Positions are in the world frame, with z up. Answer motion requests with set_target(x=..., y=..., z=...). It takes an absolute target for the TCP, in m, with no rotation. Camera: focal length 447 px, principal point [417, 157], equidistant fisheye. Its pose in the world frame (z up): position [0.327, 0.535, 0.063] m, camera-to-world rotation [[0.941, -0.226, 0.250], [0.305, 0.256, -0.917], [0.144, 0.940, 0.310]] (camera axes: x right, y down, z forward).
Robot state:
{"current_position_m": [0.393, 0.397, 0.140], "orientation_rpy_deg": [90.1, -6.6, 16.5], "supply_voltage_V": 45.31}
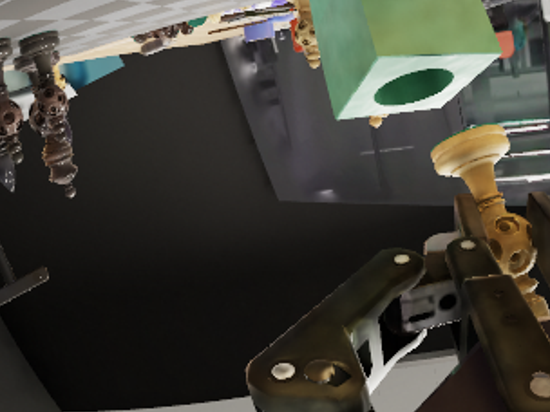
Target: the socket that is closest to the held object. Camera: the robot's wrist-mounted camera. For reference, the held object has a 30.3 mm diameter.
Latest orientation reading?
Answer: [90.1, -6.6, 16.5]
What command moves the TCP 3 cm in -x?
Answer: set_target(x=0.363, y=0.397, z=0.140)
